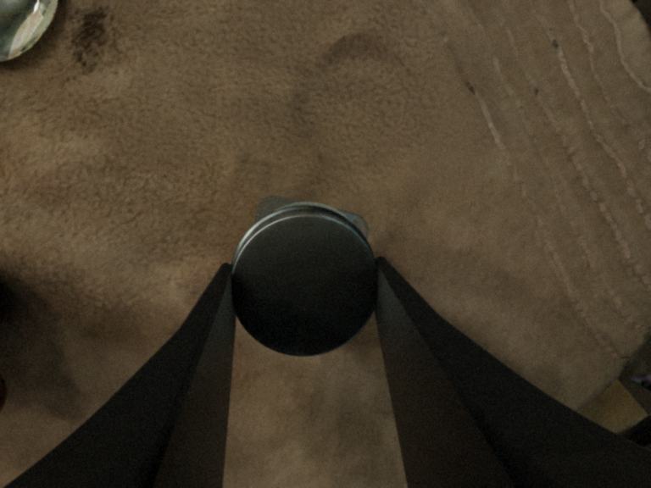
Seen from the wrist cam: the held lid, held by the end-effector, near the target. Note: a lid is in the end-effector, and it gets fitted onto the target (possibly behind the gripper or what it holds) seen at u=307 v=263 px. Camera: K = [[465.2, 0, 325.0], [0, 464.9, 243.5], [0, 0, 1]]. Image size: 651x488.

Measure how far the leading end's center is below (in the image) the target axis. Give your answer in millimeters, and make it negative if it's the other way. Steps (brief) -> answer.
Leading end at (304, 277), target at (307, 263)
Gap along the axis ≈ 4.7 mm
Pushed straight on, it lands at (303, 276)
Its miss has a component of 12.6 px down in the image
Scale that way ≈ 3.22 px/mm
Offset = 12.6 / 3.22 = 3.9 mm
=> +3.9
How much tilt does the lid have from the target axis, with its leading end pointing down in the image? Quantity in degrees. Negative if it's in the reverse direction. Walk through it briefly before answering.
Leading end at (304, 277)
10 mm back along its center line: (305, 287)
If it were straight, that would be at (305, 280)
The difference has a component of 7.3 px down in the image
At about 3.58 px/mm, that's 7.3 / 3.58 = 2.0 mm
Its back end leans asin(2.0 / 10) = 12° that way, so its leading end points up in the image
=> -12
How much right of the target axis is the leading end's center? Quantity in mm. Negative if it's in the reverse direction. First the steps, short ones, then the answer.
Leading end at (304, 277), target at (307, 263)
Gap along the axis ≈ 4.7 mm
Pushed straight on, it lands at (303, 276)
Its miss has a component of 3.5 px left
Scale that way ≈ 3.22 px/mm
Offset = 3.5 / 3.22 = 1.1 mm
=> -1.1
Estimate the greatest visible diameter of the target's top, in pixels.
125 px
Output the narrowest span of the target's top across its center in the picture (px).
123 px
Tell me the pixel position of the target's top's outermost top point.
(307, 200)
